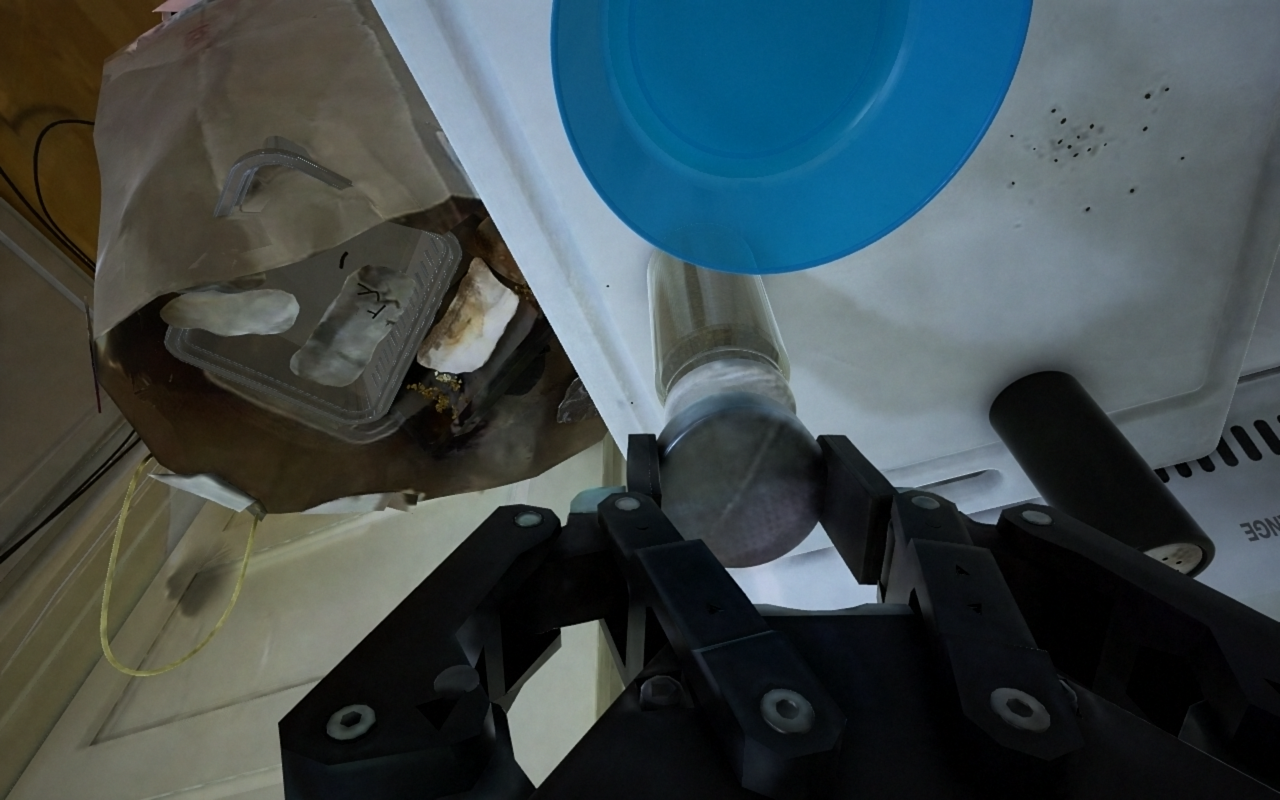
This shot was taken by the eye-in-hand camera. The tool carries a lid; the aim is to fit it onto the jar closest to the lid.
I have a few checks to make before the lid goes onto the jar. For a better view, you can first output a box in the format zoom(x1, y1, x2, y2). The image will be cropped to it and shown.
zoom(590, 300, 860, 570)
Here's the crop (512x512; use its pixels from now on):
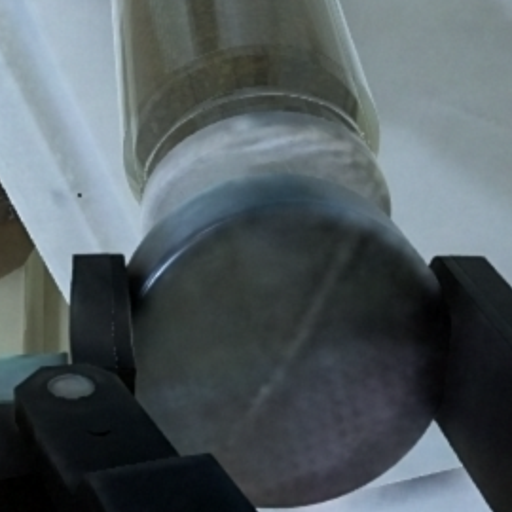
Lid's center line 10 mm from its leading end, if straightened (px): (278, 374)
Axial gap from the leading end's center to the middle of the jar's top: 18 mm
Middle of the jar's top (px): (266, 232)
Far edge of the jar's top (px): (283, 317)
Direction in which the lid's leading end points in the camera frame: [-0.03, -0.31, 0.95]
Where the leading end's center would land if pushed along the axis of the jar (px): (252, 235)
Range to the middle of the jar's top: 18.6 cm
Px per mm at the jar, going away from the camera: 4.8
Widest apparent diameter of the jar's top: 252 px
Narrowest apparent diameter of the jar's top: 182 px
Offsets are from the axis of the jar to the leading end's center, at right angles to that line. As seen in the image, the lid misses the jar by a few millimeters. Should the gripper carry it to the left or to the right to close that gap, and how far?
To the right, 2 mm
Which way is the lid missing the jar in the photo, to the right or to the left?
It's missing it to the left.
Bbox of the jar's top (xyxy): [142, 133, 393, 319]
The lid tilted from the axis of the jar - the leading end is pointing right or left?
Left
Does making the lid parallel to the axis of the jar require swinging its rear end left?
Yes
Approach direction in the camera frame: [-0.03, -0.64, 0.76]
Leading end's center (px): (268, 320)
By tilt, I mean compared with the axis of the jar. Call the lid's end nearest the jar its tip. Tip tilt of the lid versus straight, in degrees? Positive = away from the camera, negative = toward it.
+21°
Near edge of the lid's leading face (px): (234, 176)
